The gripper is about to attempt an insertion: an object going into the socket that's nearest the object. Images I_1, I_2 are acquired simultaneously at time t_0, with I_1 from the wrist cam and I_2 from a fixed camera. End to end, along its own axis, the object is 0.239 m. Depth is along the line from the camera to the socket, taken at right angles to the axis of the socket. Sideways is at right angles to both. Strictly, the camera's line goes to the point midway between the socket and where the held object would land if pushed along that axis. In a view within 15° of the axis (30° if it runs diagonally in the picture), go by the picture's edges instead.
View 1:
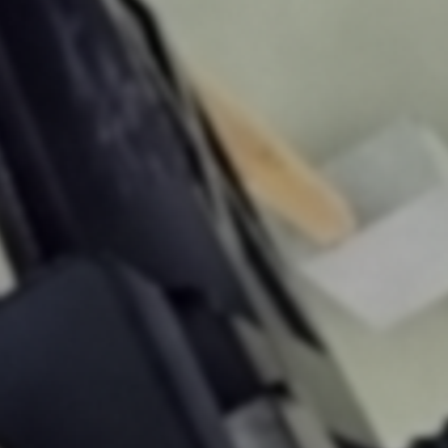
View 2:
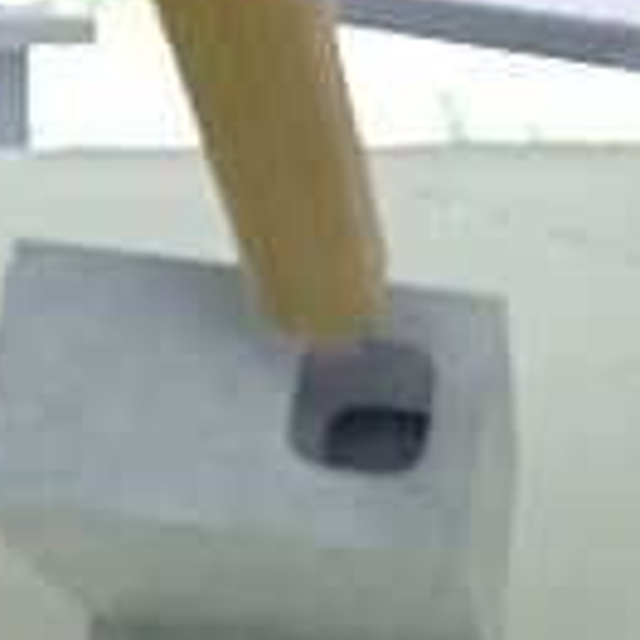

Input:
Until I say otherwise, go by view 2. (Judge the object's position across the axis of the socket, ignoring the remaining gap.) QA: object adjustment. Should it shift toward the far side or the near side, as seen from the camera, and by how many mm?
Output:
Near side, 6.1 mm
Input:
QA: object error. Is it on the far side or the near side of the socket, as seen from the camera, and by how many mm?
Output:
Far side, 6.1 mm
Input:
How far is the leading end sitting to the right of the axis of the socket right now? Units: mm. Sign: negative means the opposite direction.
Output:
0.0
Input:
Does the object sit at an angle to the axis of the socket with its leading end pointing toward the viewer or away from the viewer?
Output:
toward
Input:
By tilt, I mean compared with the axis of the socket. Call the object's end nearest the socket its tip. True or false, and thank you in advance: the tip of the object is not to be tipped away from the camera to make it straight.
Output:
False
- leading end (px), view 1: (334, 223)
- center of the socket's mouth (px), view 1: (319, 213)
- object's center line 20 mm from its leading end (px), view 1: (297, 192)
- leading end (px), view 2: (327, 298)
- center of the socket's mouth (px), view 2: (362, 404)
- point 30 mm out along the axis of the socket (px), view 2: (296, 201)
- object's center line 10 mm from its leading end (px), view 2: (300, 201)
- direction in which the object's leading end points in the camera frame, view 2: [0.09, 0.46, 0.88]
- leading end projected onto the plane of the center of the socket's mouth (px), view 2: (332, 315)
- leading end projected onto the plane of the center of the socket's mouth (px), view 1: (341, 229)
